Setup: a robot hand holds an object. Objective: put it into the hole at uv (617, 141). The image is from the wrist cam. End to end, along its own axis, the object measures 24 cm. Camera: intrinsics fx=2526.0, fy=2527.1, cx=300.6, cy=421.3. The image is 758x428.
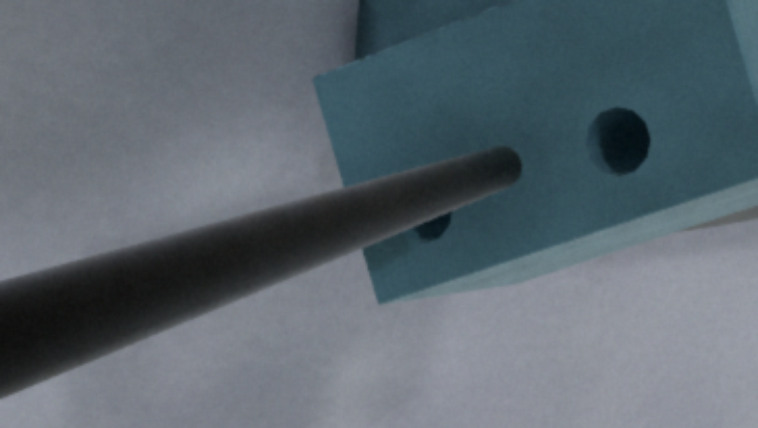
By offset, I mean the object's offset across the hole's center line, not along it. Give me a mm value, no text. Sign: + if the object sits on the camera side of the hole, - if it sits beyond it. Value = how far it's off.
-8.7
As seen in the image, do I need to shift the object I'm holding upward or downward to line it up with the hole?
upward
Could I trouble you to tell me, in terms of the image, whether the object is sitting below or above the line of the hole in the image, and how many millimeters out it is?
Below, 2.1 mm
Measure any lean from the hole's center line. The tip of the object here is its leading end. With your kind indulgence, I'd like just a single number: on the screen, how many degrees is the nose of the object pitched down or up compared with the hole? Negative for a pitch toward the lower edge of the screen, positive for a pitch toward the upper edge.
+4°
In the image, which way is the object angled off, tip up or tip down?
Tip up
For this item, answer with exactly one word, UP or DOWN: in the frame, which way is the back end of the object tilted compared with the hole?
DOWN
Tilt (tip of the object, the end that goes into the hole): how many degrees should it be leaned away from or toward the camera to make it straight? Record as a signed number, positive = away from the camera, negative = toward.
-9°
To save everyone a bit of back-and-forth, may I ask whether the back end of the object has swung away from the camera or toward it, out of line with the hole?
Toward
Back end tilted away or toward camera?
toward
